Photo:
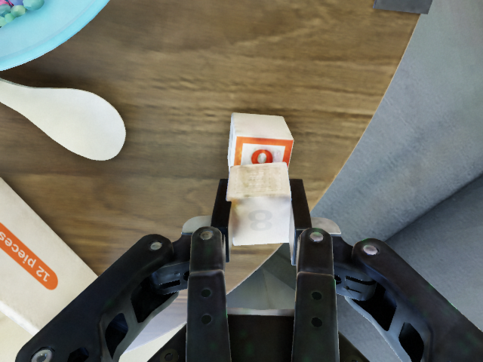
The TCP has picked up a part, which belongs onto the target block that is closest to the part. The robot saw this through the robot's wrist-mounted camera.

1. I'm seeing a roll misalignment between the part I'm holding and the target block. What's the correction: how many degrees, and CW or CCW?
12° CW
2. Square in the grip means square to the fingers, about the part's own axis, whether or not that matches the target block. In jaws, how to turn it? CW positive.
+5°
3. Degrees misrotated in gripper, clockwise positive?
-5°
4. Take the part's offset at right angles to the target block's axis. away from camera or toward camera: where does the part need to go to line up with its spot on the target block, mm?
toward camera, 11.5 mm
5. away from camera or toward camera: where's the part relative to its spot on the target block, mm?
away from camera, 11.5 mm
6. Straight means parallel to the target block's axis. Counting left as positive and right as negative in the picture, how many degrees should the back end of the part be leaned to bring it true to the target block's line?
-6°
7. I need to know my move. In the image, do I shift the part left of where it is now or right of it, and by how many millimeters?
Right of it, 3.3 mm
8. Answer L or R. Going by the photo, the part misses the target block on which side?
L
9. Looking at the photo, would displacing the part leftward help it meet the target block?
No
